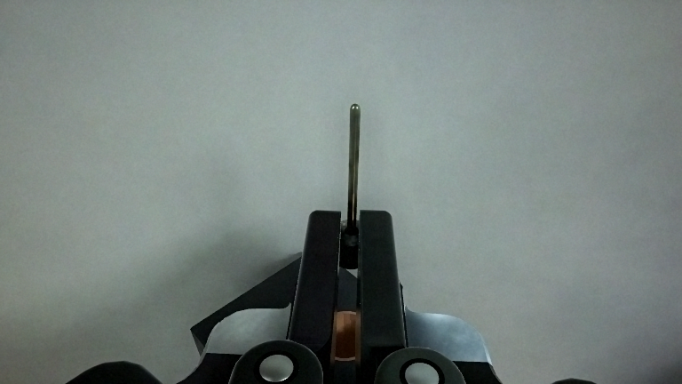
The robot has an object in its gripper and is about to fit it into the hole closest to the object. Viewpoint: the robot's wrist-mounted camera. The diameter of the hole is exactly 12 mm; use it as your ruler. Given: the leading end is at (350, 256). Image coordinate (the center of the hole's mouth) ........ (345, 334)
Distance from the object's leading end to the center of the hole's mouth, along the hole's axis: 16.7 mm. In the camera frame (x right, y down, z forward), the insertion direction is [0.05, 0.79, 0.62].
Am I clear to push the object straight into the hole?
Not yet. Tilt the object's rear end 3 deg to the left and 5 deg away from the viewer, pivoting on its leading end. Shift the object 2.2 mm to the left and 7.9 mm toward the viewer. Then slide it straight in.
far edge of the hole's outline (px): (344, 313)
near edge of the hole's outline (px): (346, 358)
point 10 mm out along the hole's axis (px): (343, 306)
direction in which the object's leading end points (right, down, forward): [-0.01, 0.73, 0.68]
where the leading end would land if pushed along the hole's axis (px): (353, 306)
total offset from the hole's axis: 8.2 mm
